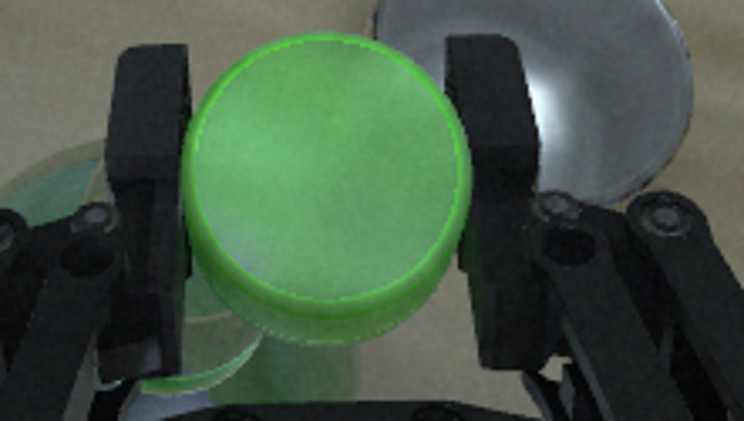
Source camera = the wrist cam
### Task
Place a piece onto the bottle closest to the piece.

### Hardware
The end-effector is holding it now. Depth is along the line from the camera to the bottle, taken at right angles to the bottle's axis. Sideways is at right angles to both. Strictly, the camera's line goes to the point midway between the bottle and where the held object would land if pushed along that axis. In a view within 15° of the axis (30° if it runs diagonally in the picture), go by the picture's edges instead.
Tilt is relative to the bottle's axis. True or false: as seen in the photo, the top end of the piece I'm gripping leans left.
True

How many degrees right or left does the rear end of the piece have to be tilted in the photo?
7° right.

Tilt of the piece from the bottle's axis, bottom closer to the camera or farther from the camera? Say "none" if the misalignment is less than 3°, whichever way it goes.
Farther

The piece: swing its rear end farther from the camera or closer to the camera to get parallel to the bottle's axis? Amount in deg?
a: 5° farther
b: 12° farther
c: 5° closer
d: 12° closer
b

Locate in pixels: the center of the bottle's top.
(189, 221)

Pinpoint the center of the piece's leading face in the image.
(322, 205)

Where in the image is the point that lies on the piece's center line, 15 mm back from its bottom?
(321, 169)

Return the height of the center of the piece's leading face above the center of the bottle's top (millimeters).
7 mm

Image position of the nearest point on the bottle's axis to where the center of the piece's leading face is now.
(197, 198)

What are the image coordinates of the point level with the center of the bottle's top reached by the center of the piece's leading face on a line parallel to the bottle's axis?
(311, 228)

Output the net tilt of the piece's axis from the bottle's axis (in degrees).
14°
